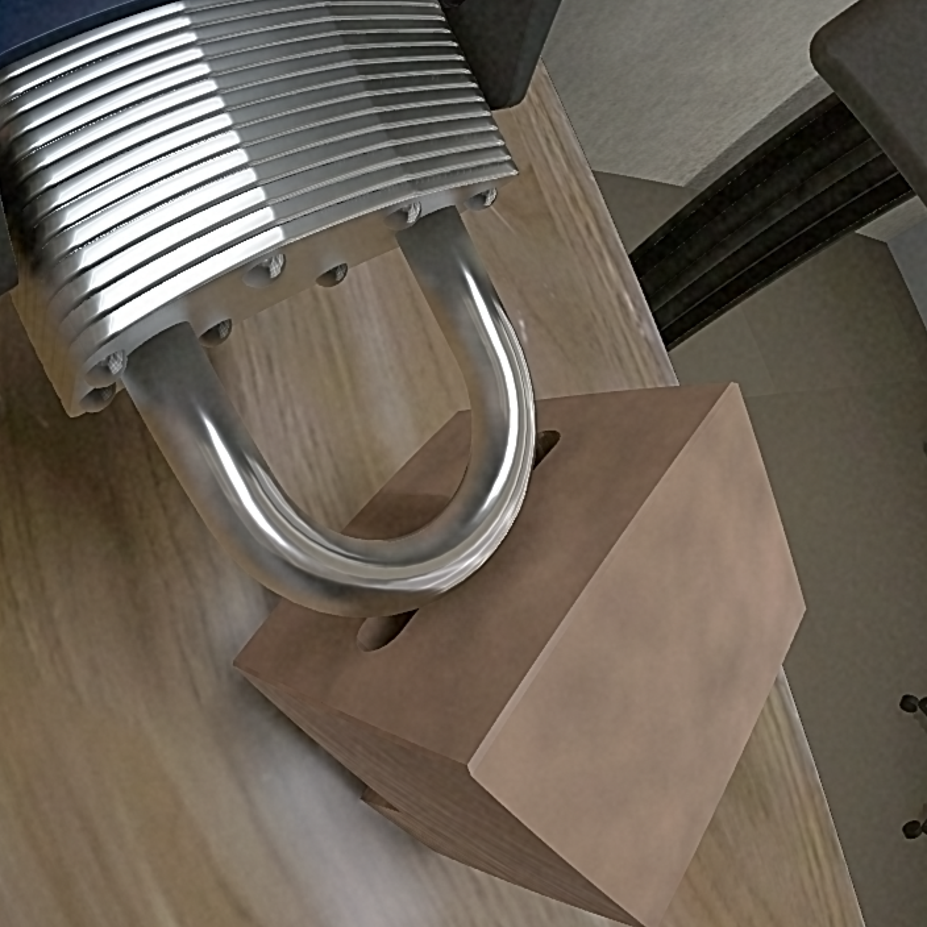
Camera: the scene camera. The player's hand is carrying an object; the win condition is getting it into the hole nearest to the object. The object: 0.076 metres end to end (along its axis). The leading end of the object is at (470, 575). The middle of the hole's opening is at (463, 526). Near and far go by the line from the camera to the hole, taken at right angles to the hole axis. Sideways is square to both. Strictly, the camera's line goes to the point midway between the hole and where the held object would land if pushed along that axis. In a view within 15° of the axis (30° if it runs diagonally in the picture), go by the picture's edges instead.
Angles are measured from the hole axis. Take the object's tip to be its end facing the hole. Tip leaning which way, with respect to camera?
Toward the camera.

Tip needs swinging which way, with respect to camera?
Away from the camera.

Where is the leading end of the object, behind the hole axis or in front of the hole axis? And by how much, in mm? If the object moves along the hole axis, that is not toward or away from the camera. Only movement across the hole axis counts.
In front, 15.3 mm

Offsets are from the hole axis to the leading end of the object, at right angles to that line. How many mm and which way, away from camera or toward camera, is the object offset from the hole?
15.3 mm toward the camera.

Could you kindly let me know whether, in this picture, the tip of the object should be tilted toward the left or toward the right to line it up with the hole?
The tip should be tilted toward the right.

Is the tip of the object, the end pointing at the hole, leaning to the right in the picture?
No

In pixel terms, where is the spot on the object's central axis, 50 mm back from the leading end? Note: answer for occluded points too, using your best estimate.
(256, 174)

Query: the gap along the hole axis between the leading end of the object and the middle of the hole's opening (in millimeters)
2.1 mm

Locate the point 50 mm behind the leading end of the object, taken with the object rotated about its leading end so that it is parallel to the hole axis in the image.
(211, 174)

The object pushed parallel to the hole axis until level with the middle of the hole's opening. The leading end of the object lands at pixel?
(479, 588)

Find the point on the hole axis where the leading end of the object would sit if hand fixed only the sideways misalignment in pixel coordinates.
(455, 514)

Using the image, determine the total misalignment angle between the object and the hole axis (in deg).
11.9°
